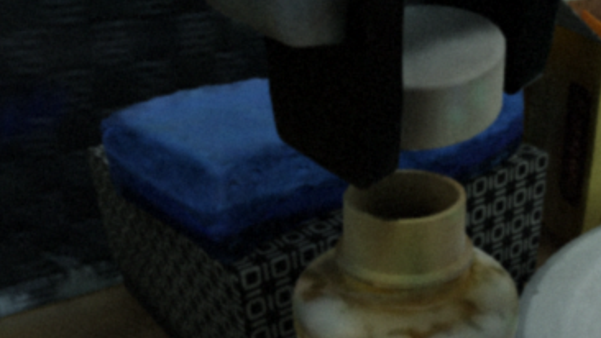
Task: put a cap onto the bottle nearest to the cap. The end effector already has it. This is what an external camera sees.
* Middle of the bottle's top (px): (403, 193)
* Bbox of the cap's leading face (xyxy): [334, 61, 501, 152]
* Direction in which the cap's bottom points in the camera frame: [0.13, 0.71, 0.70]
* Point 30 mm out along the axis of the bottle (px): (404, 18)
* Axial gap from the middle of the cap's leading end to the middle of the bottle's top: 15.9 mm
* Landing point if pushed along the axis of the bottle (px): (414, 190)
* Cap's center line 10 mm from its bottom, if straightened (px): (416, 42)
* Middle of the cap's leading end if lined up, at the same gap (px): (404, 106)

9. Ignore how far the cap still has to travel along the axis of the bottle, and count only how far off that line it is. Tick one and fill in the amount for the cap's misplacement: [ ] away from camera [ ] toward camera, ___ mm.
Away from camera, 1.1 mm

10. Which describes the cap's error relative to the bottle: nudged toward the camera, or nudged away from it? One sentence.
It's nudged away from the camera.

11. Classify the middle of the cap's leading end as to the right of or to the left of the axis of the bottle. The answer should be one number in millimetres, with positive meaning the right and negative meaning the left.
1.9

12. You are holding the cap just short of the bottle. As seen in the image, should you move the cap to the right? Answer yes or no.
No

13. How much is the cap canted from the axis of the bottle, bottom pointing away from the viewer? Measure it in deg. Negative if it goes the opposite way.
13

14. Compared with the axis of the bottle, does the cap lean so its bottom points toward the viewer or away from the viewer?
Away
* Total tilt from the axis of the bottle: 13 degrees
